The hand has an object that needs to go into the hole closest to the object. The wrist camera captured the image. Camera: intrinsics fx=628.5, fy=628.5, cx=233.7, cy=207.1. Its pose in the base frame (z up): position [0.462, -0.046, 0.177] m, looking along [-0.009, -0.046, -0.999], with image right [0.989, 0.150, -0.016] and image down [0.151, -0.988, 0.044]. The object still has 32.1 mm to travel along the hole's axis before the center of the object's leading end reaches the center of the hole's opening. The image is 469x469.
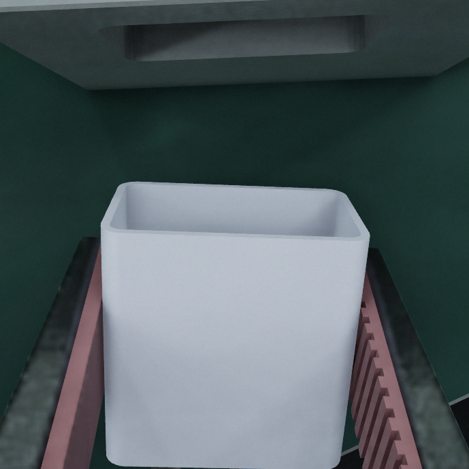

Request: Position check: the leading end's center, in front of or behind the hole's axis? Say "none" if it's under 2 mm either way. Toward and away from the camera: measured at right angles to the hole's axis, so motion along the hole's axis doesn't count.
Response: none

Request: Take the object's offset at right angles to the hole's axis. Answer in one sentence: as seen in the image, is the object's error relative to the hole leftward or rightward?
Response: Its error is leftward.

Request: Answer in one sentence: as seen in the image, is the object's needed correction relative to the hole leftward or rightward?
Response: Its needed correction is rightward.

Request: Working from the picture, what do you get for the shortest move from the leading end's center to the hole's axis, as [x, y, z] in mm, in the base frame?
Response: [2.9, 0.6, -0.3]

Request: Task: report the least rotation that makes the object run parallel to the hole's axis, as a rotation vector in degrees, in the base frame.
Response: [-17, -3, 5]

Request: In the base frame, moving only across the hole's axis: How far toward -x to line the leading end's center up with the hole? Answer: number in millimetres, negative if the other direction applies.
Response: -2.9

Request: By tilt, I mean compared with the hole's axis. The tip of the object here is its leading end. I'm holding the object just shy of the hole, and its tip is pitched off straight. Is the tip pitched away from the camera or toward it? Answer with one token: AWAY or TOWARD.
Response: TOWARD

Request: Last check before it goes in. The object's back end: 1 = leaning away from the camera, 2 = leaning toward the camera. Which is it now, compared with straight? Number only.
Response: 1

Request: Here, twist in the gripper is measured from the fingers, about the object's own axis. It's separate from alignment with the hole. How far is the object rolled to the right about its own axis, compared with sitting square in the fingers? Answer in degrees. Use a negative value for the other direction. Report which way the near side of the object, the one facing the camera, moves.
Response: 0

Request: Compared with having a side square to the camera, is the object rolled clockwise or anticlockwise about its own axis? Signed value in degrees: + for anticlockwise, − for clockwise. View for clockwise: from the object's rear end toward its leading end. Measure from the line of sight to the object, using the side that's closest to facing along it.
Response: -3

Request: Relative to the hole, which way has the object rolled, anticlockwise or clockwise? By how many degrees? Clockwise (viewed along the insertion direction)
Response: 3° clockwise

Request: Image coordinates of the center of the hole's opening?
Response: (244, 41)

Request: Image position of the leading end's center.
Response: (234, 208)

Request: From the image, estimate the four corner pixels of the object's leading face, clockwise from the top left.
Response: (120, 180), (343, 189), (374, 241), (96, 232)

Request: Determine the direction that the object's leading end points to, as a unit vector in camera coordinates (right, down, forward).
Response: [0.05, -0.94, -0.34]

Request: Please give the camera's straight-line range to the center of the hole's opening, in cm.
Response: 12.5 cm

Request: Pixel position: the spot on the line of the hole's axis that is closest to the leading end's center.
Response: (249, 207)

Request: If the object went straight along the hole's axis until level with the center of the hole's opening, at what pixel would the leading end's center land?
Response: (228, 41)
